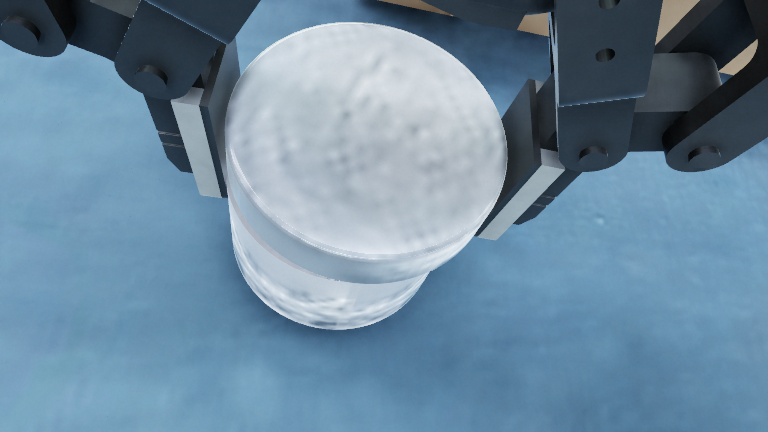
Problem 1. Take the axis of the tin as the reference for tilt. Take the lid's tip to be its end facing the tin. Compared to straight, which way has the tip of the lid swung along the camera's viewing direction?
Away from the camera

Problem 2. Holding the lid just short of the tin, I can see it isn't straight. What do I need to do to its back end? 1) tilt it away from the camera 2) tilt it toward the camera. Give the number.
1

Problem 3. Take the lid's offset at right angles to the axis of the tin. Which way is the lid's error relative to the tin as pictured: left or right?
Right

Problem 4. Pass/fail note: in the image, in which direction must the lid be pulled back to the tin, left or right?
Left

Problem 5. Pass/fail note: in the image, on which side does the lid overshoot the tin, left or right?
Right
